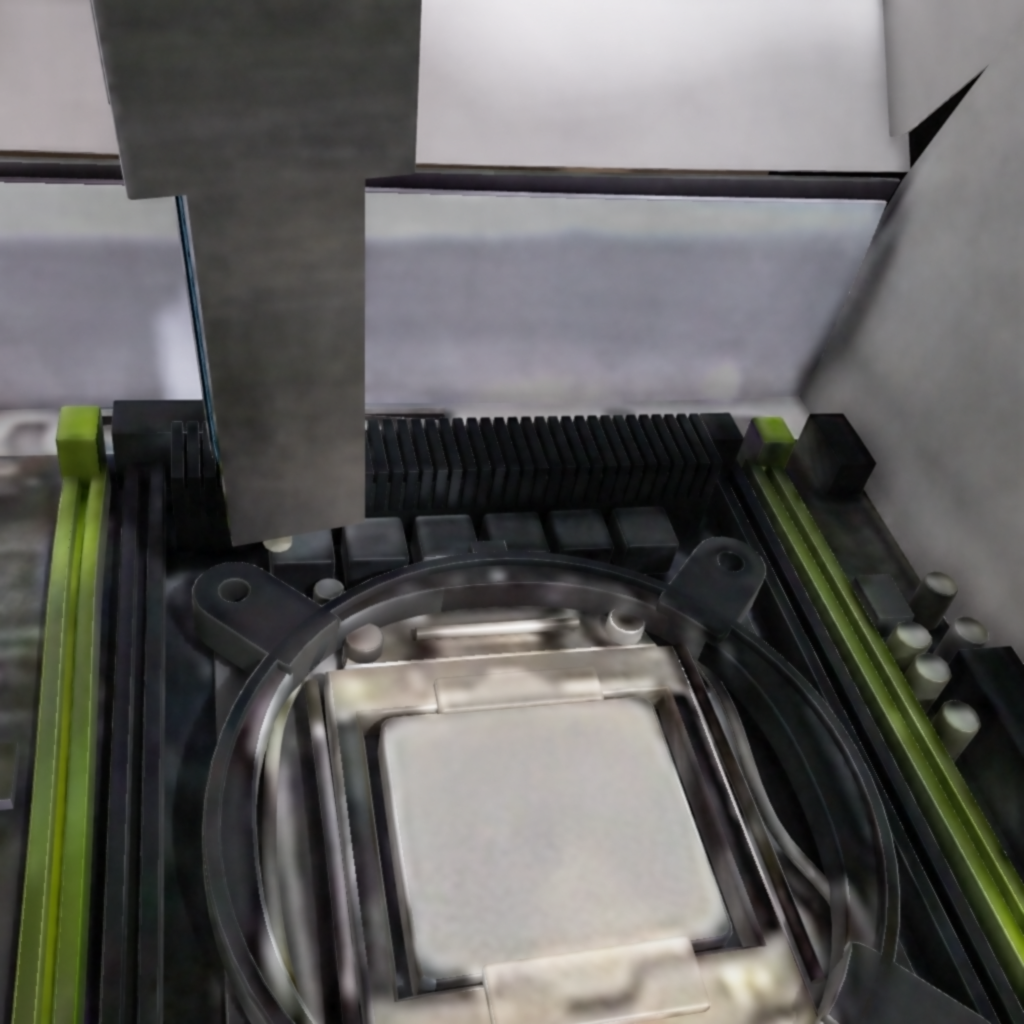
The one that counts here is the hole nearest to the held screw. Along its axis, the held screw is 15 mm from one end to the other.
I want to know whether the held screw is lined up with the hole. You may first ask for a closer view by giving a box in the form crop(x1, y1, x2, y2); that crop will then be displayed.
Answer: crop(180, 480, 370, 670)
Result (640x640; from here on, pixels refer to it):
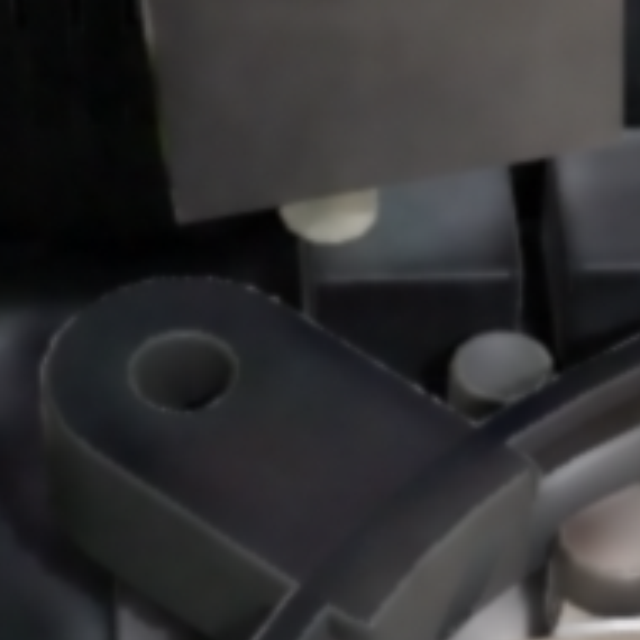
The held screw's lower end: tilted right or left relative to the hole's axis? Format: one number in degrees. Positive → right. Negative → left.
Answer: 0
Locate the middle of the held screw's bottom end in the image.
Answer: (329, 214)
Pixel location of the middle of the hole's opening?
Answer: (183, 371)
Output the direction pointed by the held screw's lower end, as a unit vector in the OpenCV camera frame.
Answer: [-0.16, 0.71, 0.69]
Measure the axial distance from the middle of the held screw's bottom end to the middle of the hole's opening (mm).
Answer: 10
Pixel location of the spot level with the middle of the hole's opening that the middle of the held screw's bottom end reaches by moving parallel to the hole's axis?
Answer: (326, 375)
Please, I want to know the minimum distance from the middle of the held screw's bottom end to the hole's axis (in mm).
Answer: 6
